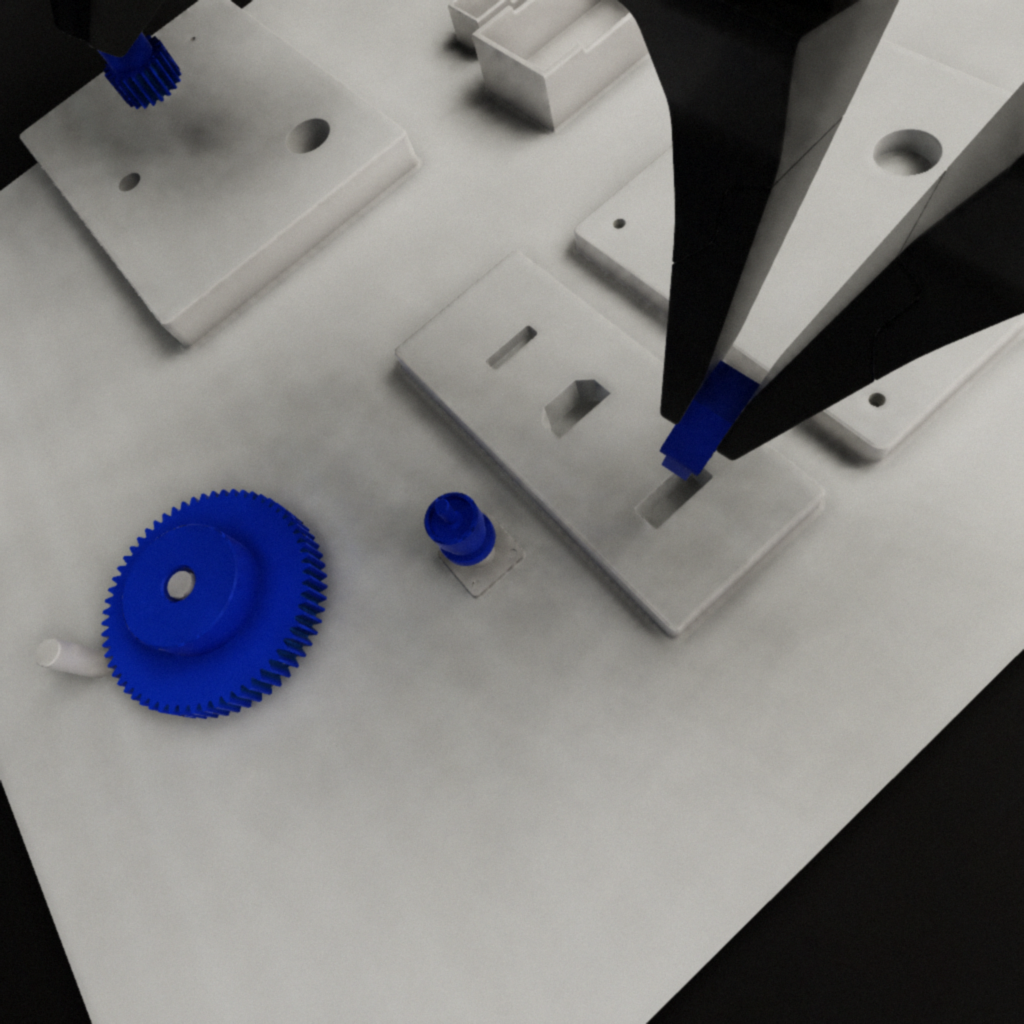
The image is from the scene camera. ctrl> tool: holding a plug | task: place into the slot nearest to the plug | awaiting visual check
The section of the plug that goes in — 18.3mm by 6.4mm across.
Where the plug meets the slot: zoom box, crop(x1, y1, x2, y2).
crop(590, 320, 840, 570)
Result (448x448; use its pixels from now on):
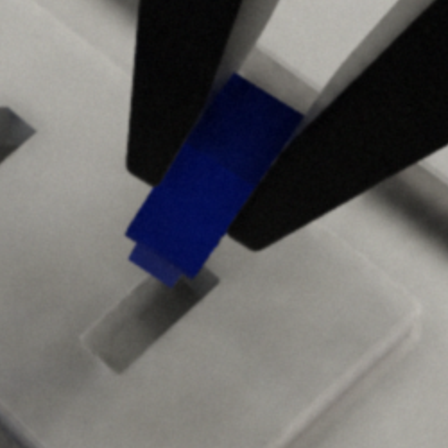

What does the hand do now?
Swing the plug's tail end 10.9° left and 7.5° farther from the camera, pivoting on its lower end. Roll it 12.3° clockwise, as seen from its tail end. Move the plug 5.3 mm left and 4.2 mm closer to the camera. Then guide it straight in.

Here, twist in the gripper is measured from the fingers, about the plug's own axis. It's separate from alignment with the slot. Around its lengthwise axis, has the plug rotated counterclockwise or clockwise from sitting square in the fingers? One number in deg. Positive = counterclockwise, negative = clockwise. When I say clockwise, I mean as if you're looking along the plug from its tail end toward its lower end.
-1.2
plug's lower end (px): (190, 216)
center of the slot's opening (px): (149, 309)
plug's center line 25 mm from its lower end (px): (241, 133)
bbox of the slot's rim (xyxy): [77, 246, 221, 375]
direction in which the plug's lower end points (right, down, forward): [0.05, 0.25, 0.97]
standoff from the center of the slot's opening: 18.9 mm
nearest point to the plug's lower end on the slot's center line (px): (147, 248)
